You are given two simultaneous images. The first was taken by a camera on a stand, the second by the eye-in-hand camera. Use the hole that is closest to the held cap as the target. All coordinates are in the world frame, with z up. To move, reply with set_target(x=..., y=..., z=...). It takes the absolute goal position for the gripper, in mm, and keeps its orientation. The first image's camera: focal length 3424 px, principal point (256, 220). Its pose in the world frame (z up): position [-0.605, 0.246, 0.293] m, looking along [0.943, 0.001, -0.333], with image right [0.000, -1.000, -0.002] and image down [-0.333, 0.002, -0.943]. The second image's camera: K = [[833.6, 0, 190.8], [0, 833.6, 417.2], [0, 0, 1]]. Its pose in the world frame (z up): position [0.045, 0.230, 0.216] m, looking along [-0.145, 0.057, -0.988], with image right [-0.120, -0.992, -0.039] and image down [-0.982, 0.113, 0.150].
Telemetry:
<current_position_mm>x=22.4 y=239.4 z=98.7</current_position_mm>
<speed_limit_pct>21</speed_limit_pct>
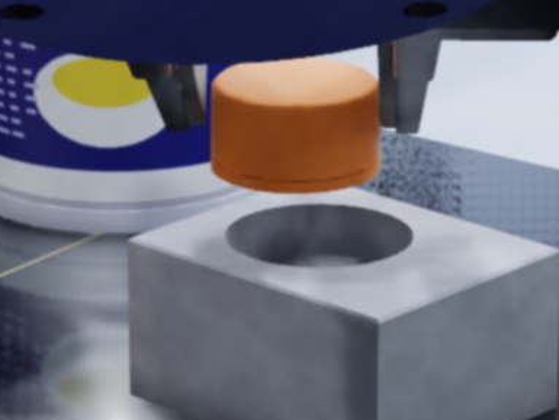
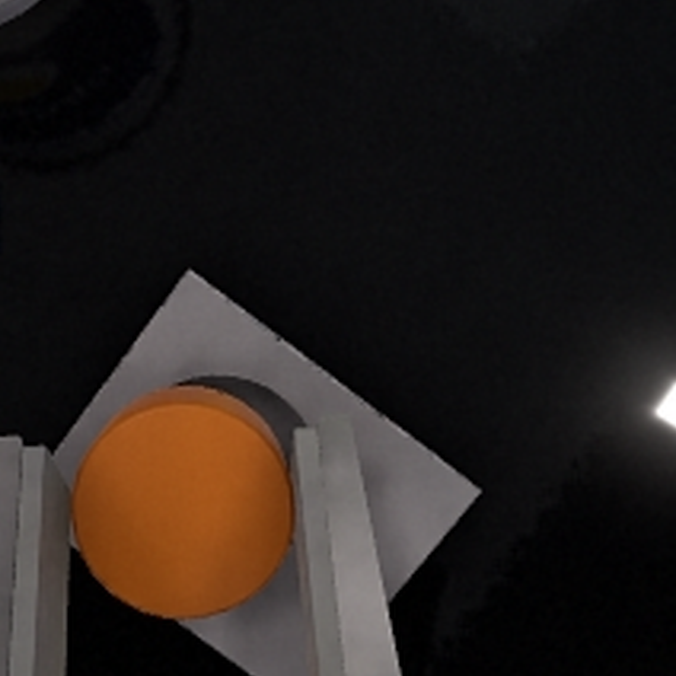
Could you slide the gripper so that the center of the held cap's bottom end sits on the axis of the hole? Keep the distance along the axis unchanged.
set_target(x=20.4, y=234.8, z=98.7)
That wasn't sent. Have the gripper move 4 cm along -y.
set_target(x=22.4, y=199.4, z=98.7)
